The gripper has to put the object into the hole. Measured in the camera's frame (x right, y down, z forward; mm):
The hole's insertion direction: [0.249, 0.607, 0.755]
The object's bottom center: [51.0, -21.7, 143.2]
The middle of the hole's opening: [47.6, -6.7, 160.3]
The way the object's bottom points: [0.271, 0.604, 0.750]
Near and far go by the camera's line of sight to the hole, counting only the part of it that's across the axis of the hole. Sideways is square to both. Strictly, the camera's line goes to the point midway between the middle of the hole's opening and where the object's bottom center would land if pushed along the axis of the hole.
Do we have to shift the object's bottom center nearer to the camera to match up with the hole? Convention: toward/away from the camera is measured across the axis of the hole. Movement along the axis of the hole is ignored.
Yes
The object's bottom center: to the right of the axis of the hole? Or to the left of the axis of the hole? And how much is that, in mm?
Right, 8.7 mm
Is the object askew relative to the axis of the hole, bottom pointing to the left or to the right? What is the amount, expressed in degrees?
Right, 1°
